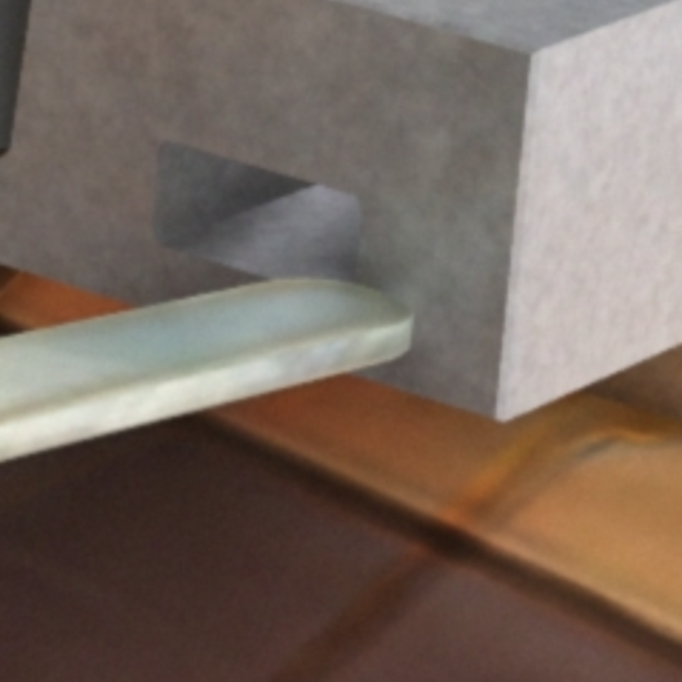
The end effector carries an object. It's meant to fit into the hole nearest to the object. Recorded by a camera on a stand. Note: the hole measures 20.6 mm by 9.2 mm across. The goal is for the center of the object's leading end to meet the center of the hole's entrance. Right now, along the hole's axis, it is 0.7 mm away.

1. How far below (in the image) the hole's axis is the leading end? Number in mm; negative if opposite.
11
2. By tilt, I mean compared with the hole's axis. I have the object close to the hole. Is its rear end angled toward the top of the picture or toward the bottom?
Top
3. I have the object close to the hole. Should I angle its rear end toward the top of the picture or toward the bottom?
Bottom
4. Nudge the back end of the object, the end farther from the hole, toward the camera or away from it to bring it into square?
Toward the camera
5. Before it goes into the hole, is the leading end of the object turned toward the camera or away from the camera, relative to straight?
toward
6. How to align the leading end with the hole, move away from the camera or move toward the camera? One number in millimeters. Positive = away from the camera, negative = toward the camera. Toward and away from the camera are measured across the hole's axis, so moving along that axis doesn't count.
9
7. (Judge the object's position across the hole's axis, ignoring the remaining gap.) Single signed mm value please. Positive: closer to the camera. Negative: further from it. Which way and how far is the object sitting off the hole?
9
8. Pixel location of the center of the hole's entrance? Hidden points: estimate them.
(255, 219)
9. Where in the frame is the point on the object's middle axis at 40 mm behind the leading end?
(58, 384)
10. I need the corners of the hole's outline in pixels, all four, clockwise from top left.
(158, 137), (363, 198), (353, 304), (150, 241)
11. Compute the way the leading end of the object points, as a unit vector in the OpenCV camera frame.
[0.62, -0.13, 0.77]
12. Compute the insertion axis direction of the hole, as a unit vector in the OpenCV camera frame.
[0.56, -0.21, 0.80]
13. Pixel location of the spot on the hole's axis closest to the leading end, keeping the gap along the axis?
(250, 221)
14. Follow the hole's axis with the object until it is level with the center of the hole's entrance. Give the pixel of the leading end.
(383, 306)
